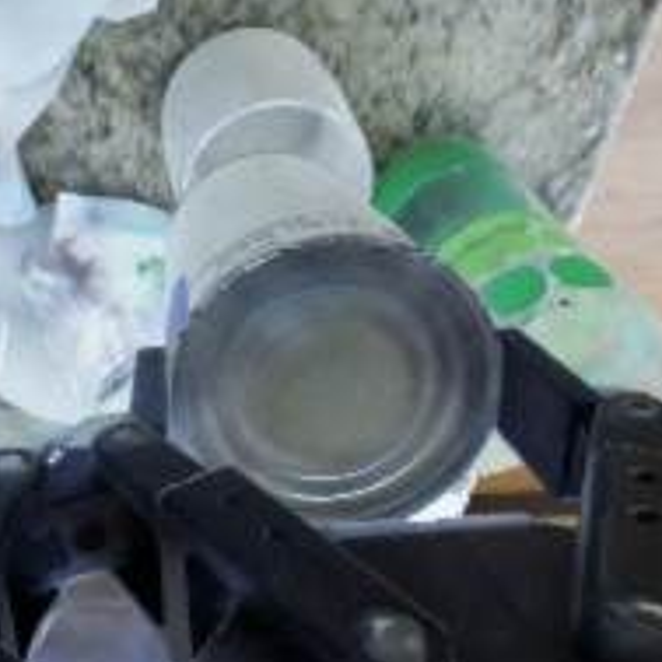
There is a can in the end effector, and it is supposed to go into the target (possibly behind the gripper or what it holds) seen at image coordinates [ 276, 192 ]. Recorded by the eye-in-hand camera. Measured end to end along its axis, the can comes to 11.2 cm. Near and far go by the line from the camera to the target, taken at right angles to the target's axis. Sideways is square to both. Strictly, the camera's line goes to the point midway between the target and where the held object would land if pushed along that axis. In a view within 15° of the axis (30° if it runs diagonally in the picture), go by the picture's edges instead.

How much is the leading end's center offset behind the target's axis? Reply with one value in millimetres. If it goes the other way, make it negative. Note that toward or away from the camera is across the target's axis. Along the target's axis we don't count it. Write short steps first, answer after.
Leading end at (266, 252), target at (276, 192)
Gap along the axis ≈ 64.1 mm
Pushed straight in, it lands at (242, 176)
Its miss has a component of 27.0 px toward the viewer
Scale that way ≈ 1.98 px/mm
Offset = 27.0 / 1.98 = 13.6 mm
=> -13.6

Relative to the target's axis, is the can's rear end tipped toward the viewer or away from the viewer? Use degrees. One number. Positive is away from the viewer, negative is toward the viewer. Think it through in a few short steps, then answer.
If it were straight, the can would be seen about 34° from end-on
It's seen about 19° from end-on
Its rear end leans 34 - 19 = 15° toward the viewer, so its leading end points away from the viewer
=> -15
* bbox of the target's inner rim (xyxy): [185, 105, 366, 268]
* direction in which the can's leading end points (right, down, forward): [-0.03, -0.35, 0.94]
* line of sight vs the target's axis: 29°
